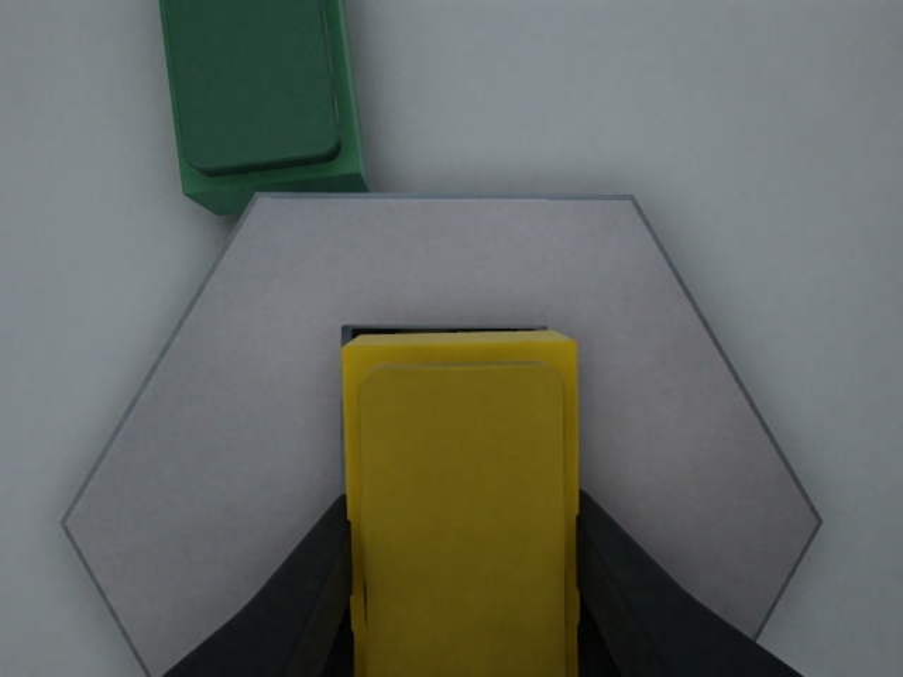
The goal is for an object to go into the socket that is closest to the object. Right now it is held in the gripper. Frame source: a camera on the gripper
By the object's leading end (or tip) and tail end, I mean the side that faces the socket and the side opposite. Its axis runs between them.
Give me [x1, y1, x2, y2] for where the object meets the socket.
[190, 117, 750, 677]
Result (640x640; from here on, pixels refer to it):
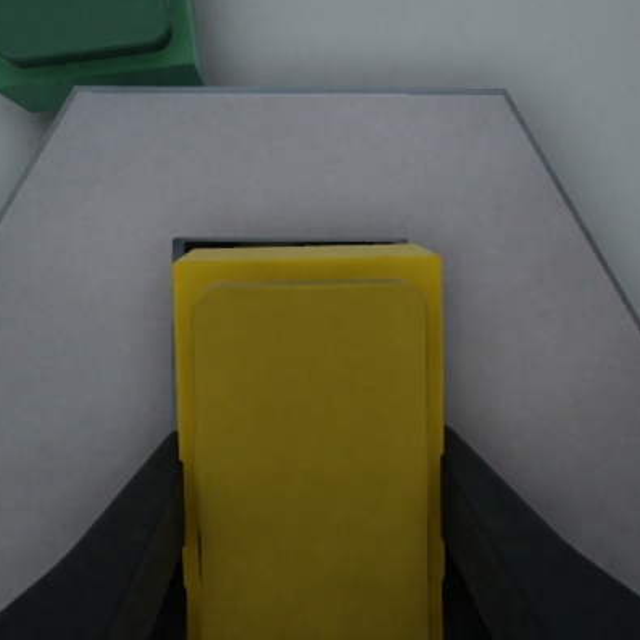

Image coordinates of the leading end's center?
(309, 467)

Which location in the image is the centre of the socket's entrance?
(289, 464)

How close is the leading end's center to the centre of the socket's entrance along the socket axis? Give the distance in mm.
Unclear from nearly end-on: roughly 0 to 7 mm. A look from the side would help.

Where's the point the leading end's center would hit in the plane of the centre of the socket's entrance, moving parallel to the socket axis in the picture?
(308, 460)

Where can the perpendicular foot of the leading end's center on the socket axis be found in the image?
(290, 471)

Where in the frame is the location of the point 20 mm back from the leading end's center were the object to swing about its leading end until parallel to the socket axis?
(314, 507)

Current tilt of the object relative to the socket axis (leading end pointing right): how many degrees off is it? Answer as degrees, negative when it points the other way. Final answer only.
0

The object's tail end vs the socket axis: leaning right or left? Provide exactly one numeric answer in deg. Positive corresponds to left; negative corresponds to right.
0

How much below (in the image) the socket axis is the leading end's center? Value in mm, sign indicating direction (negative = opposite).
-0.5

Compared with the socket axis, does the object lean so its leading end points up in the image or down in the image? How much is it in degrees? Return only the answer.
Up, 6 deg

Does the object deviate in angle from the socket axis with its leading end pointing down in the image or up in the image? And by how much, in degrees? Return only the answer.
Up, 6 deg

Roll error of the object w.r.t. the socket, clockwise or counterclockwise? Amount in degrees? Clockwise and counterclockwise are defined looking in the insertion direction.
Counterclockwise, 1 deg
